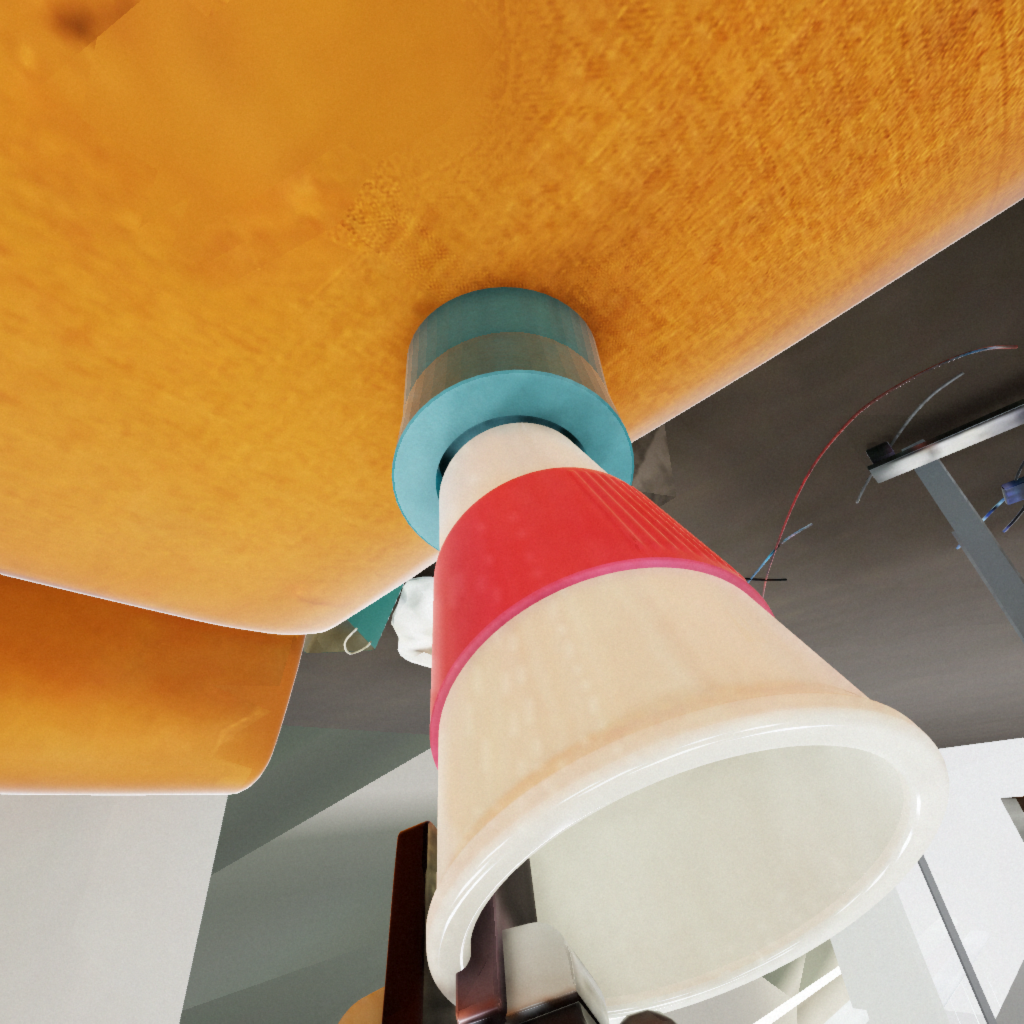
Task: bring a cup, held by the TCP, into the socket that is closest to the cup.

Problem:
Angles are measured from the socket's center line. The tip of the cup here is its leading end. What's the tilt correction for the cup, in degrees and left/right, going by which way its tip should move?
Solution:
7.9° right
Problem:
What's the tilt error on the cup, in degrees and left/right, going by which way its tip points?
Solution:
7.9° left
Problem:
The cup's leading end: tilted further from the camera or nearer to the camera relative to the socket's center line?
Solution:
further
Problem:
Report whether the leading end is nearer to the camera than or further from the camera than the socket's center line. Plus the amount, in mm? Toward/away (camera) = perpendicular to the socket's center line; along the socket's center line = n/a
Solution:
nearer, 0.1 mm
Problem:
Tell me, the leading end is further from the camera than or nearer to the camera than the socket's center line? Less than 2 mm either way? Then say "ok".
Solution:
ok
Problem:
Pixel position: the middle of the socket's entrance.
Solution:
(514, 485)
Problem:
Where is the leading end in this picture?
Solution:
(516, 496)
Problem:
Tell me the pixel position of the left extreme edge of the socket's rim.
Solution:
(437, 494)
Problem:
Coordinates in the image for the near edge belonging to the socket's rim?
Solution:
(506, 416)
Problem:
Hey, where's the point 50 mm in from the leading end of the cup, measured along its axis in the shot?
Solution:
(543, 556)
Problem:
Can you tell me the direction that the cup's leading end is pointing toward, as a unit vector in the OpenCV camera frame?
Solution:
[-0.18, -0.46, 0.87]
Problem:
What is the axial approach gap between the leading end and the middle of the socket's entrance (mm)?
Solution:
8.2 mm
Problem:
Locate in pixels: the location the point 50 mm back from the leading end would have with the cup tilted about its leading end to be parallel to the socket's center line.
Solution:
(526, 578)
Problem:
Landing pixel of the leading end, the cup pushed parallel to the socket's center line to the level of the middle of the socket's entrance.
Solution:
(515, 485)
